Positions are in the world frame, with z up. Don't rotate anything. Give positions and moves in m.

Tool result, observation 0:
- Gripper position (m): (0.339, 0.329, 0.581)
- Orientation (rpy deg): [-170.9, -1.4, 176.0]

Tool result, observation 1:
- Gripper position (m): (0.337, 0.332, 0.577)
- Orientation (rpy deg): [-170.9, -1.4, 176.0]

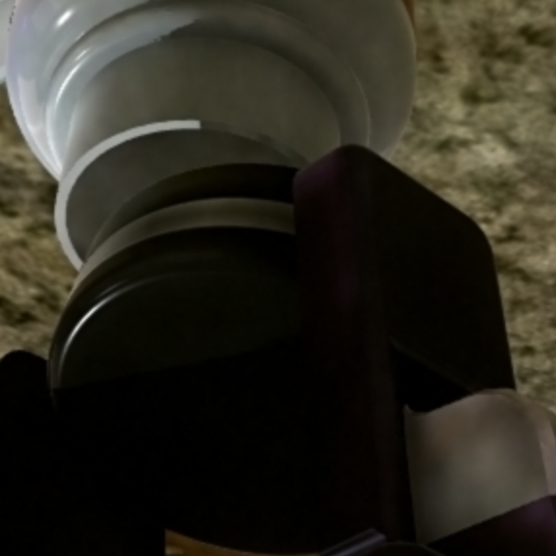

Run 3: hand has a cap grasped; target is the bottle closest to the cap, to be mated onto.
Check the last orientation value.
[-170.9, -1.4, 176.0]
